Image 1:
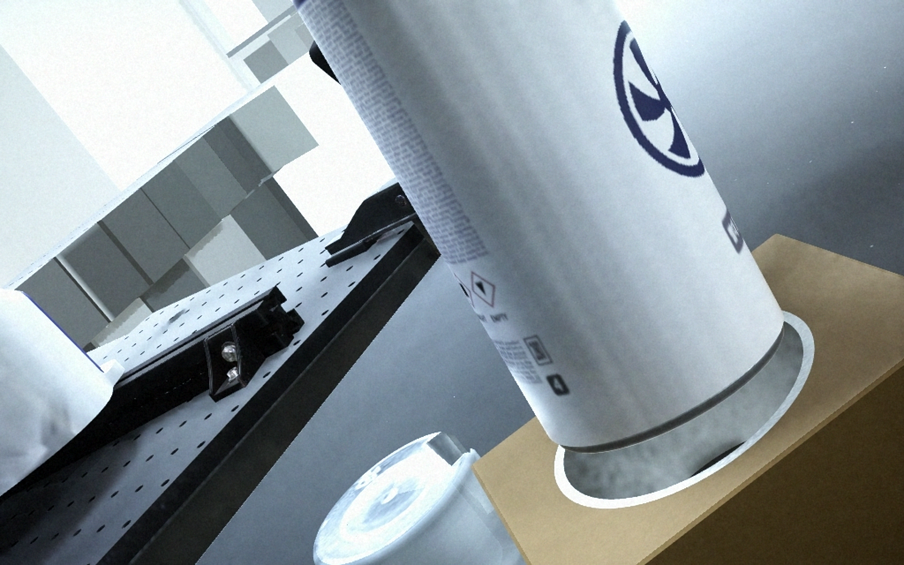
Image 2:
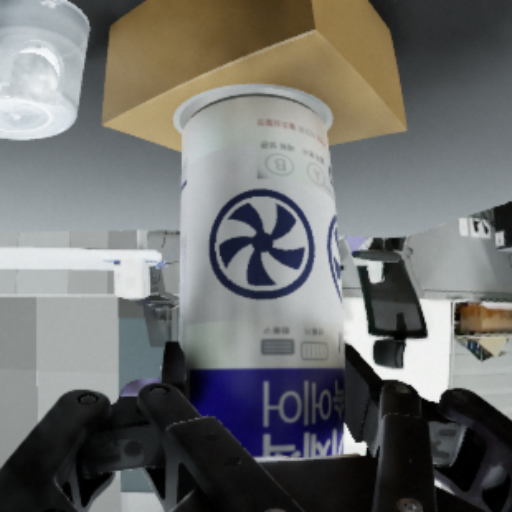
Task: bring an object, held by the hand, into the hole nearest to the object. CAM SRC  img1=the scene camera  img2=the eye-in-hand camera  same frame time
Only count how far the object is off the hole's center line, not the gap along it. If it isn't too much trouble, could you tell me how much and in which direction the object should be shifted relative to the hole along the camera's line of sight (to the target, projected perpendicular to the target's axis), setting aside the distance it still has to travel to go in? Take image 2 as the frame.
1.1 mm away from the camera

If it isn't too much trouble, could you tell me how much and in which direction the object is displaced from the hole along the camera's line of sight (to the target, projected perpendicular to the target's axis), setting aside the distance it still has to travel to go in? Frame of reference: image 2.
1.1 mm toward the camera

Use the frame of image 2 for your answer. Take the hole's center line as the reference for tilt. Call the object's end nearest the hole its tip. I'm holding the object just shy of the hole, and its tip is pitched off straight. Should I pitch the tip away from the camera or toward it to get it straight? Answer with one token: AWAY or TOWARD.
TOWARD

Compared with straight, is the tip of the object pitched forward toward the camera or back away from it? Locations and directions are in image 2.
The tip is pitched back away from the camera.
